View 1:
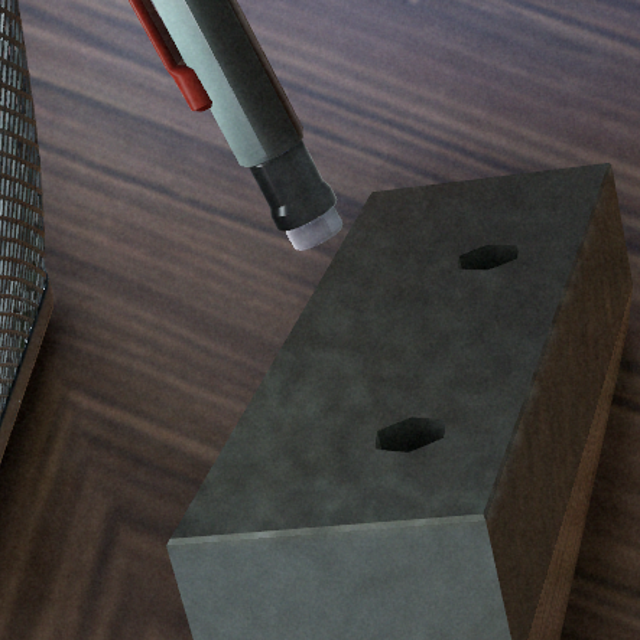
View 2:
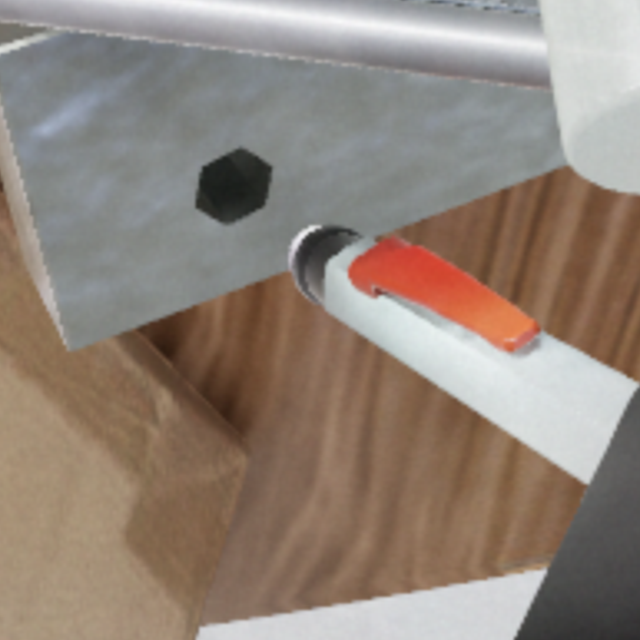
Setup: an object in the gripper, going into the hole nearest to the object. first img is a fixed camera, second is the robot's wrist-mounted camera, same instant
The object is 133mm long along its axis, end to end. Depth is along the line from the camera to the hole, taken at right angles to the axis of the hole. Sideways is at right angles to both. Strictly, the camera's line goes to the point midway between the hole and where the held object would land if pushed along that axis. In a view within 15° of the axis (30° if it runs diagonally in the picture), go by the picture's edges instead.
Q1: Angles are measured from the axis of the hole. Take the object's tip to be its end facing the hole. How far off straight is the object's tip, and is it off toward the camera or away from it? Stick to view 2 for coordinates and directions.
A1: 14°, away from the camera
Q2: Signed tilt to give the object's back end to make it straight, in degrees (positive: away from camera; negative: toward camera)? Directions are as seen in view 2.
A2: +14°
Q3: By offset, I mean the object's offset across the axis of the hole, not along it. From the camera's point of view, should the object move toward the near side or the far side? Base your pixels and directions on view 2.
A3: Toward the far side.
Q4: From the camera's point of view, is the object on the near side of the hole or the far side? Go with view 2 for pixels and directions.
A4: The near side.
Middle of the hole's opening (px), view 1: x=410, y=434
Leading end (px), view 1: x=320, y=239
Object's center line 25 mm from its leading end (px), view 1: x=219, y=47
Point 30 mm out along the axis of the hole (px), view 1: x=357, y=205
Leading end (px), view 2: x=317, y=256
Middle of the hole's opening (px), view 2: x=234, y=186
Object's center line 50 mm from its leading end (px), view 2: x=553, y=399
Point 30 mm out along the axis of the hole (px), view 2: x=335, y=324
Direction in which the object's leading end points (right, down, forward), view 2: [-0.40, -0.07, 0.91]
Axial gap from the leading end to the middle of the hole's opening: 26 mm
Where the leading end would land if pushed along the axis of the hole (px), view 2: x=230, y=142
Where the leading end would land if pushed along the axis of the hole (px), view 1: x=367, y=436
